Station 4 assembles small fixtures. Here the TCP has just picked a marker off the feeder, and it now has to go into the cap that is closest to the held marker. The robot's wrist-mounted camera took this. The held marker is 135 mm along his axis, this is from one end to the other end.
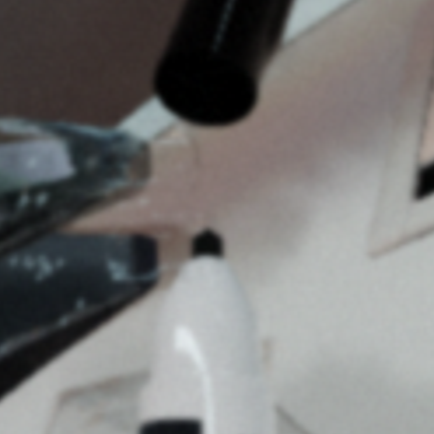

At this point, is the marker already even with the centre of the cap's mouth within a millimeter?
No
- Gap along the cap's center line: 26 mm
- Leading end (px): (207, 227)

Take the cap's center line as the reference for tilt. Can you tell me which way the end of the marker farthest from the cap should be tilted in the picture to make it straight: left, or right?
Left

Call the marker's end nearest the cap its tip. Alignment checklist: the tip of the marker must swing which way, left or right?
right
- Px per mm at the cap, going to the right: 7.1
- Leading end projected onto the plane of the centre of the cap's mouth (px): (247, 96)
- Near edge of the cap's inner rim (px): (215, 55)

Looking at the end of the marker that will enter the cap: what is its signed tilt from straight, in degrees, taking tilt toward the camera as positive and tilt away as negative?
7°

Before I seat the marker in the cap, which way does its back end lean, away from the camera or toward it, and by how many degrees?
Away from the camera, by 7 degrees.
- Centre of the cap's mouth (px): (204, 89)
